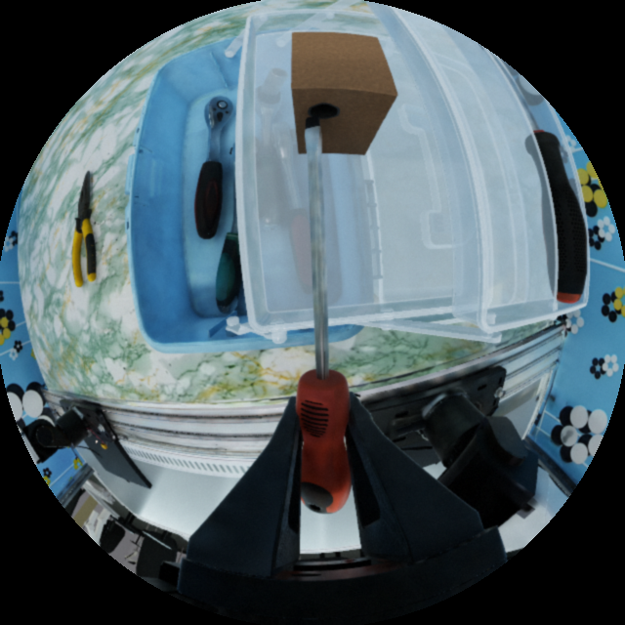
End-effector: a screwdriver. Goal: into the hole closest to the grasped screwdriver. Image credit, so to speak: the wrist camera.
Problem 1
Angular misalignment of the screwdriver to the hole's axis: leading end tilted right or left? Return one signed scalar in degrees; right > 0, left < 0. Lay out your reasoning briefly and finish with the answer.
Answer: Leading end at (312, 117)
50 mm back along its center line: (318, 239)
If it were straight, that would be at (317, 239)
The difference has a component of 1.2 px right
At about 3.01 px/mm, that's 1.2 / 3.01 = 0.4 mm
Its back end leans asin(0.4 / 50) = 0° that way
Final answer: 0
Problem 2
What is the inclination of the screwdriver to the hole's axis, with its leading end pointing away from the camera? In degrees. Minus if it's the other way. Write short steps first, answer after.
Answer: If it were straight, the screwdriver would be seen about 51° from end-on
It's seen about 52° from end-on
Its back end leans 52 - 51 = 1° farther from the camera, so its leading end points closer to the camera
Final answer: -1
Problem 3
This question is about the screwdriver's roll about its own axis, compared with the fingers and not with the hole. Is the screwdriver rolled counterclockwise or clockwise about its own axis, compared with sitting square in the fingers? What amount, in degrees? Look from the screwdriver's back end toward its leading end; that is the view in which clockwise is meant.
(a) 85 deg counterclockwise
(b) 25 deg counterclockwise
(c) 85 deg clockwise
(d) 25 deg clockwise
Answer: b
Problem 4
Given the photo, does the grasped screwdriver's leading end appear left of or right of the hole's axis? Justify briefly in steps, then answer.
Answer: Leading end at (312, 117), hole at (323, 111)
Gap along the axis ≈ 2.7 mm
Pushed straight in, it lands at (312, 112)
Its miss has a component of 11.9 px left
Scale that way ≈ 2.65 px/mm
Offset = 11.9 / 2.65 = 4.5 mm
Final answer: Left
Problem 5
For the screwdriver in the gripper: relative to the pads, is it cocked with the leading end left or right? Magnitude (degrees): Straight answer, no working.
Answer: Right, 1 deg
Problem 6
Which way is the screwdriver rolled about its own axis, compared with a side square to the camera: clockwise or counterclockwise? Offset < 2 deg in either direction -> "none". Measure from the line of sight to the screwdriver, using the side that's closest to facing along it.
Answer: Counterclockwise
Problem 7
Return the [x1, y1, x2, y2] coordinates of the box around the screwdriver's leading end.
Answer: [305, 114, 319, 119]
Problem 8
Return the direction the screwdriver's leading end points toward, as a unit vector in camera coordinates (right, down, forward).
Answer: [-0.04, -0.97, -0.23]
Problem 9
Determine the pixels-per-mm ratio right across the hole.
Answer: 2.6
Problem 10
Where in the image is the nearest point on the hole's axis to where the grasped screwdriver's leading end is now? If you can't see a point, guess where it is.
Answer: (324, 116)
